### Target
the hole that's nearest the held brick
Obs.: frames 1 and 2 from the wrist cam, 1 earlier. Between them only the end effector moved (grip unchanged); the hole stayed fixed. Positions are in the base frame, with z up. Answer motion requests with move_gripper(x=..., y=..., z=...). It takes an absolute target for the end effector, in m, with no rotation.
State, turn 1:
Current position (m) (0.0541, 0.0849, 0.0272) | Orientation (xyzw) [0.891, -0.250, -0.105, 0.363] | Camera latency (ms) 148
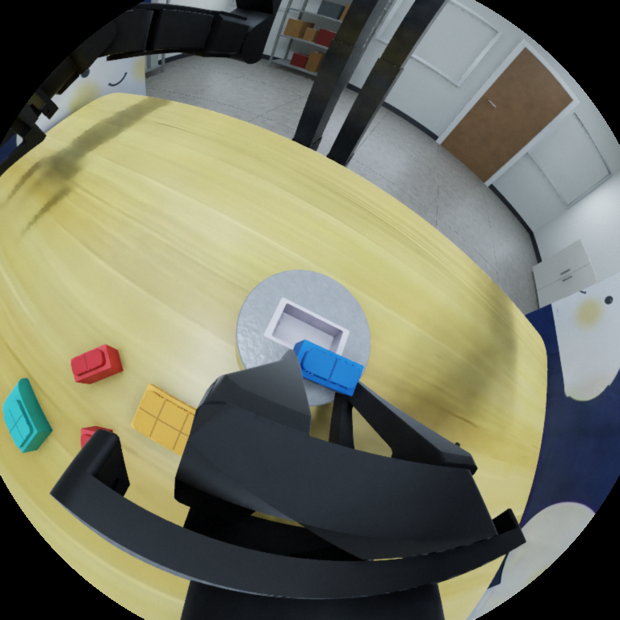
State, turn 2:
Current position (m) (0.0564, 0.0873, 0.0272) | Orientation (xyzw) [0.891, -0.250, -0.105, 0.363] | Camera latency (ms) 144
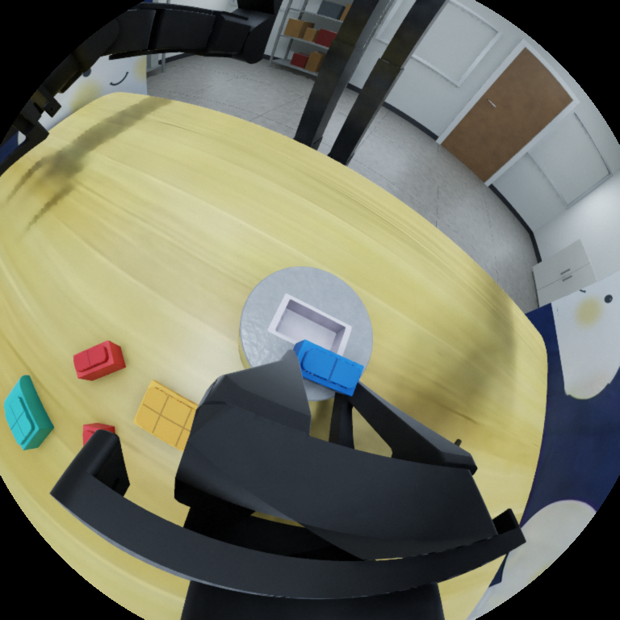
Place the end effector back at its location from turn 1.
move_gripper(x=0.0541, y=0.0849, z=0.0272)
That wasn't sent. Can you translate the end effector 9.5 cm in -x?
move_gripper(x=-0.0386, y=0.0873, z=0.0272)
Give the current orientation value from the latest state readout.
[0.891, -0.250, -0.105, 0.363]
